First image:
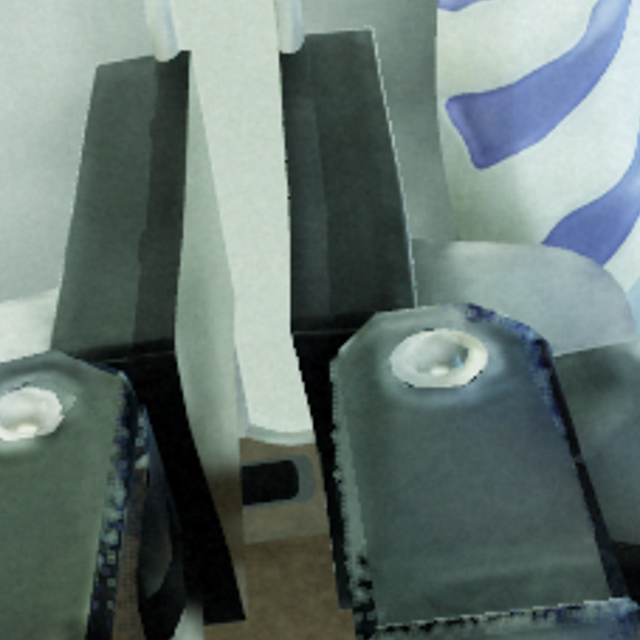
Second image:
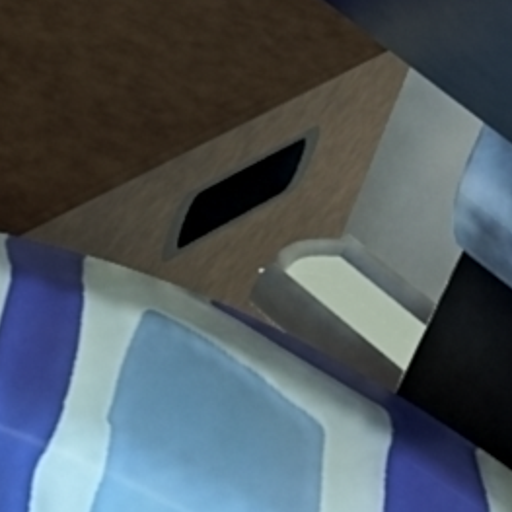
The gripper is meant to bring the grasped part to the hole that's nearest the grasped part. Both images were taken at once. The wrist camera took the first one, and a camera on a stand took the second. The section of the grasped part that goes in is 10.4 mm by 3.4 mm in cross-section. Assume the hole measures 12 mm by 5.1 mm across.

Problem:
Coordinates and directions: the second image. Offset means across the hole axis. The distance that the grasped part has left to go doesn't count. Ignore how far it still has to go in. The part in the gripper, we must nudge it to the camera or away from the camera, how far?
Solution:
Away from the camera, 7 mm.

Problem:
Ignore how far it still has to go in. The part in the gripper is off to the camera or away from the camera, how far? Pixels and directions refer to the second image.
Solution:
To the camera, 7 mm.

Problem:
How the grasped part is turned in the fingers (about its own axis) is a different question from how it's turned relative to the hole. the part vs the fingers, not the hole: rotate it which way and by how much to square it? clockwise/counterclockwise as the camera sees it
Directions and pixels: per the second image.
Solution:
counterclockwise, 10°

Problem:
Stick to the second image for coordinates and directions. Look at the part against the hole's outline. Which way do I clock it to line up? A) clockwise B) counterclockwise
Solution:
B

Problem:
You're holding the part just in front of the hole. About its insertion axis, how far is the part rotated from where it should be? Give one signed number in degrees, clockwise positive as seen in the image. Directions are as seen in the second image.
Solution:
+11°

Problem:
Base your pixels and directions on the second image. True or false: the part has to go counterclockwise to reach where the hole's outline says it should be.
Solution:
True.
